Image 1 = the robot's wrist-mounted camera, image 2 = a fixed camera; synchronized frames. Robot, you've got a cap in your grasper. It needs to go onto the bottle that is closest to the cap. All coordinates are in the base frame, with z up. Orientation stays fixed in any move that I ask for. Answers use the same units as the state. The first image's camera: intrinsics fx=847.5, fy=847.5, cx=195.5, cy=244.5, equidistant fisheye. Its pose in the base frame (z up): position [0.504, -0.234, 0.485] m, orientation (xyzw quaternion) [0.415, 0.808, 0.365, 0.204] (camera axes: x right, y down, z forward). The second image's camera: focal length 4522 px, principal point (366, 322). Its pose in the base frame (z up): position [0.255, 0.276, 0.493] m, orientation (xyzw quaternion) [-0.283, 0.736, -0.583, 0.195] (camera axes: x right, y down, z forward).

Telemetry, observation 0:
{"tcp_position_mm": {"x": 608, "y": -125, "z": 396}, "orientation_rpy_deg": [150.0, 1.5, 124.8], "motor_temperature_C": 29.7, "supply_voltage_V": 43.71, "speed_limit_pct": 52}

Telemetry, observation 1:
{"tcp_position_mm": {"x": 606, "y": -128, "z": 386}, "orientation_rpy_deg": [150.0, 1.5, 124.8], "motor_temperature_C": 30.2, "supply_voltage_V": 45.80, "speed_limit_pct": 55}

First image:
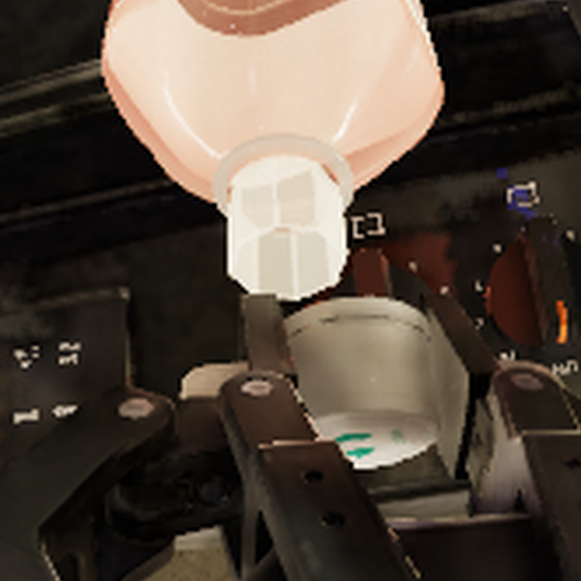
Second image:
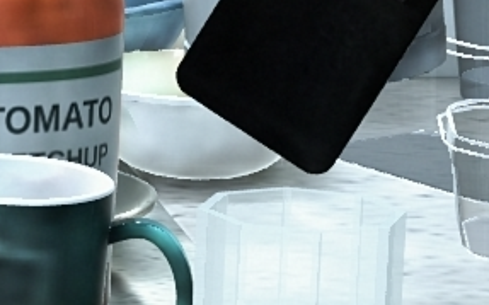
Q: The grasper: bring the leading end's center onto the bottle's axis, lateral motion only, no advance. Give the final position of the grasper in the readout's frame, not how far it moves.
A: {"x": 615, "y": -137, "z": 386}
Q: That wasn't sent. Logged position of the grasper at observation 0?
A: {"x": 608, "y": -125, "z": 396}
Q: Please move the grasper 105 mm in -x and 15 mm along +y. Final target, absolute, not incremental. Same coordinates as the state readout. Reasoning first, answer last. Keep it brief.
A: Now at {"x": 606, "y": -128, "z": 386}
Move by {"x": -105, "y": 15, "z": 0}
x: 606 - 105 = 501
y: -128 + 15 = -113
z: 386 + 0 = 386
=> {"x": 501, "y": -113, "z": 386}
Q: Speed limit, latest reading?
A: 55%
